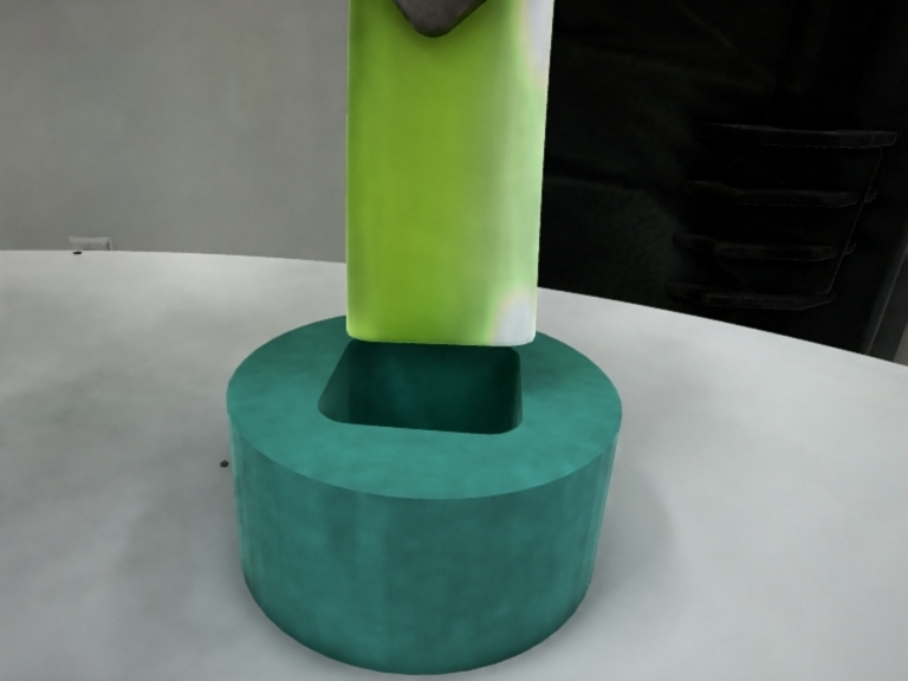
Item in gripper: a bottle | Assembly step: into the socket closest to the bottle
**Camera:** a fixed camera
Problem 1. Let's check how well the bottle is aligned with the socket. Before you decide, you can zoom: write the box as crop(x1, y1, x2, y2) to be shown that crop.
crop(170, 0, 730, 560)
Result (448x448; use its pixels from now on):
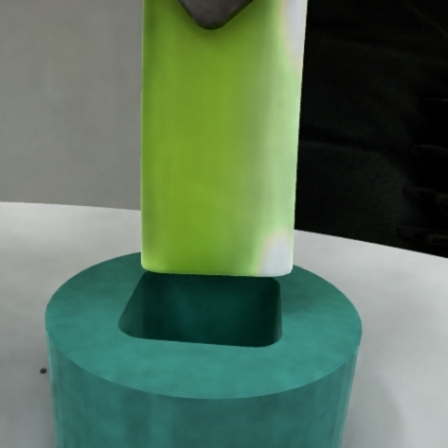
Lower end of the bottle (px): [221, 261]
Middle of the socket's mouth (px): [206, 301]
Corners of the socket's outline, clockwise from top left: [147, 265], [279, 275], [284, 350], [110, 335]
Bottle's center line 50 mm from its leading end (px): [225, 63]
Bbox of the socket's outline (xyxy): [110, 265, 284, 350]
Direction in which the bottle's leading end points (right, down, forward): [-0.02, 0.98, 0.20]
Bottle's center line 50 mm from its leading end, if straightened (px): [233, 60]
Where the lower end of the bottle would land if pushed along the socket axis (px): [220, 282]

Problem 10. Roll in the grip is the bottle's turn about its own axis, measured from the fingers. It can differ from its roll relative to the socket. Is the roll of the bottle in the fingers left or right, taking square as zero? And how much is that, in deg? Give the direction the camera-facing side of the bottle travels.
0 degrees

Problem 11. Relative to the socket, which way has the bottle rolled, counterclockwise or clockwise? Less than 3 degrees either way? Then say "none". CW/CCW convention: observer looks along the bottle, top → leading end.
none

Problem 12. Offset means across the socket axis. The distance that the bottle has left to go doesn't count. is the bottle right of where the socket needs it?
yes

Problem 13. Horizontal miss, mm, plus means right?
3 mm

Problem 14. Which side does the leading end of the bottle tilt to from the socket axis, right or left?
Right

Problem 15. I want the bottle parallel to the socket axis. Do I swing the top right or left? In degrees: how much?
Right, 2 degrees

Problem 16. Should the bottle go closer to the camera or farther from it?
Closer

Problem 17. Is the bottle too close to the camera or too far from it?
Too far

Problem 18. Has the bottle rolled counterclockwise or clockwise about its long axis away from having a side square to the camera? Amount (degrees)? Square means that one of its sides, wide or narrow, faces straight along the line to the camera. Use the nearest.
Clockwise, 5 degrees

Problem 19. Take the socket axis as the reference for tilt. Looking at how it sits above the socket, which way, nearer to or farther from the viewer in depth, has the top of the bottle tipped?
Away from the viewer

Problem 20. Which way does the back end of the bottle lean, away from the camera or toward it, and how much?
Away from the camera, 12 degrees.
